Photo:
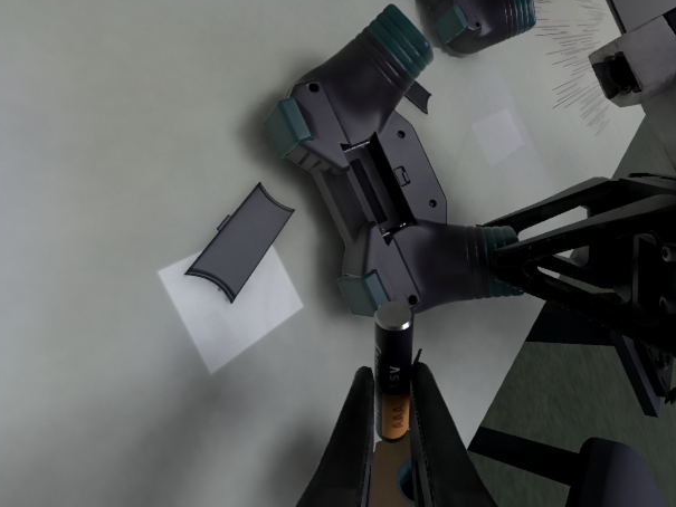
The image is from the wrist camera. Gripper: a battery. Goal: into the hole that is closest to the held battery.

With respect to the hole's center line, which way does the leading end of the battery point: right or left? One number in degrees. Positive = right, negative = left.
0
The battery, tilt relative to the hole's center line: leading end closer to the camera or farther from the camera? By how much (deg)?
2° closer
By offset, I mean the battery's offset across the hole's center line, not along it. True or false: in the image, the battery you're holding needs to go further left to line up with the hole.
False
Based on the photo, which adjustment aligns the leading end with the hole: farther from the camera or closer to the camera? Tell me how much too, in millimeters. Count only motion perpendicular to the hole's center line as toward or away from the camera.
3.1 mm closer
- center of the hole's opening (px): (416, 480)
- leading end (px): (391, 428)
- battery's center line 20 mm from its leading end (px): (392, 381)
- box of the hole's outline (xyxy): [399, 460, 433, 501]
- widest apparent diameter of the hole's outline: 41 px
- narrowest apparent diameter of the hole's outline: 34 px
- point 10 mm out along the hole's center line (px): (417, 461)
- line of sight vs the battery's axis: 32°
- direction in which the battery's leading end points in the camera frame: [0.00, 0.93, 0.38]
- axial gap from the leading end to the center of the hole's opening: 19.5 mm
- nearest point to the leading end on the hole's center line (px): (418, 442)
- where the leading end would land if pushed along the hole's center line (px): (391, 465)
